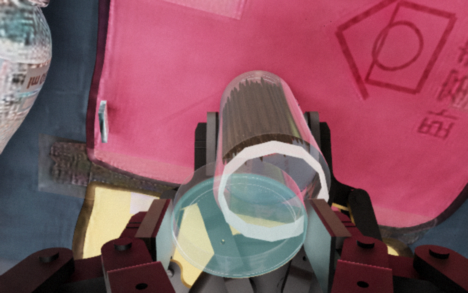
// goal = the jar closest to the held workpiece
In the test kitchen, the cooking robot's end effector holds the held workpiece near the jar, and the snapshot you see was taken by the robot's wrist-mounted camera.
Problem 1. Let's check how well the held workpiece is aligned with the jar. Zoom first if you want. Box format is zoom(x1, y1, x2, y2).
zoom(130, 3, 420, 293)
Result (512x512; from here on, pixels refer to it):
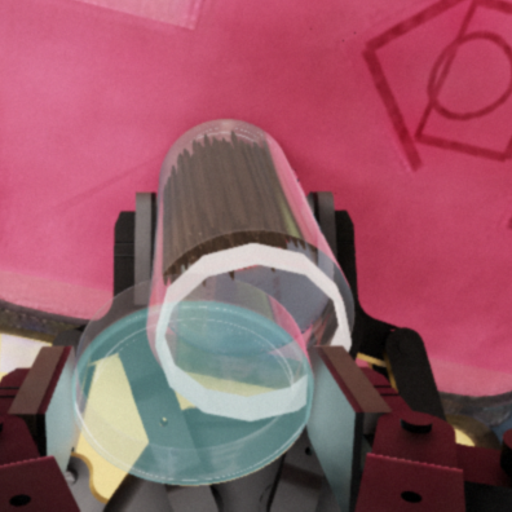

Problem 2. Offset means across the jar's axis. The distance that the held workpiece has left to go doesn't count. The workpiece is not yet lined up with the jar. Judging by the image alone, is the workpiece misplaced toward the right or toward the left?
Toward the left

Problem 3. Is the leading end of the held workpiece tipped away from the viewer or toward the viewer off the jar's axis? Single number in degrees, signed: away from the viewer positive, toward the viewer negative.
-4.0

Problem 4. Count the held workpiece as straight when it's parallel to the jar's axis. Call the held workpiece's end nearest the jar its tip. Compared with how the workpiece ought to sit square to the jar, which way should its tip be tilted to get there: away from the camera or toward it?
Away from the camera
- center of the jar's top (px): (253, 345)
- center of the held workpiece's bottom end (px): (191, 368)
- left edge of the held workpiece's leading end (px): (77, 380)
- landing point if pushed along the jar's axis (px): (190, 349)
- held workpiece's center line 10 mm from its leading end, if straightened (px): (192, 395)
